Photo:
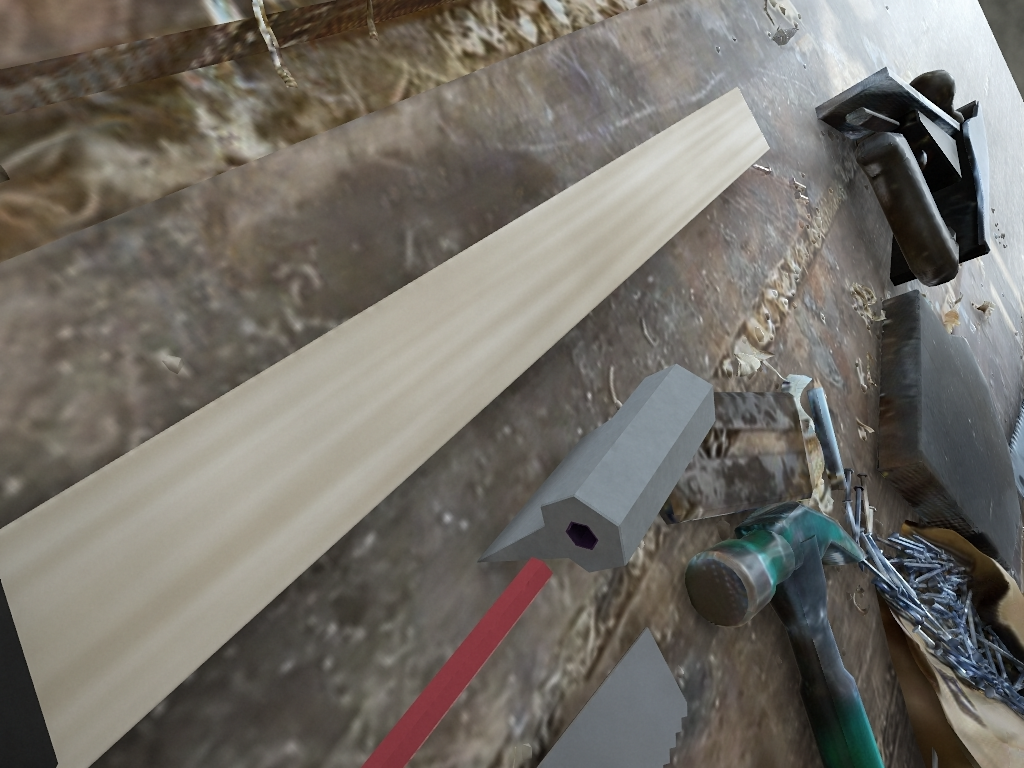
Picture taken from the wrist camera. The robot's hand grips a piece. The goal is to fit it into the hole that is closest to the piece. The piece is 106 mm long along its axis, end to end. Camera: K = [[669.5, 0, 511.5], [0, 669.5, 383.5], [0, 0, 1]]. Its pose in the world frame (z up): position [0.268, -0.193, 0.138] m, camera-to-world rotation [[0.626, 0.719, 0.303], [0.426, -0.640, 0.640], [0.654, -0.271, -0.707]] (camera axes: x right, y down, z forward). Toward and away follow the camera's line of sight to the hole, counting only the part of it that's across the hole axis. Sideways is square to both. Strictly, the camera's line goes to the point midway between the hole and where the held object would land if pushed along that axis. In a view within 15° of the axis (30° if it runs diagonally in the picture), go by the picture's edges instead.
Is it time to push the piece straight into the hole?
No. Swing the piece's rear end 6.7° nearer to the camera, pivoting on its leading end. Shift the piece 0.28 cm to the right and 0.17 cm nearer to the camera. Then push it straight in.
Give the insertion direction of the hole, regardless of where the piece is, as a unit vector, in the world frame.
[0.19, 0.98, 0.00]
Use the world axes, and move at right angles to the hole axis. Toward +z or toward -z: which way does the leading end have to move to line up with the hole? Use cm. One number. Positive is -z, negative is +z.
-0.29
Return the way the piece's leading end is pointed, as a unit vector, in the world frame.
[0.15, 0.98, 0.12]
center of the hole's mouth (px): [581, 535]
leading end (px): [540, 568]
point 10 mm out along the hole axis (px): [558, 568]
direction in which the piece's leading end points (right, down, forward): [0.59, -0.55, 0.59]
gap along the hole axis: 1.15 cm
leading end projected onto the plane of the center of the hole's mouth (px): [568, 531]
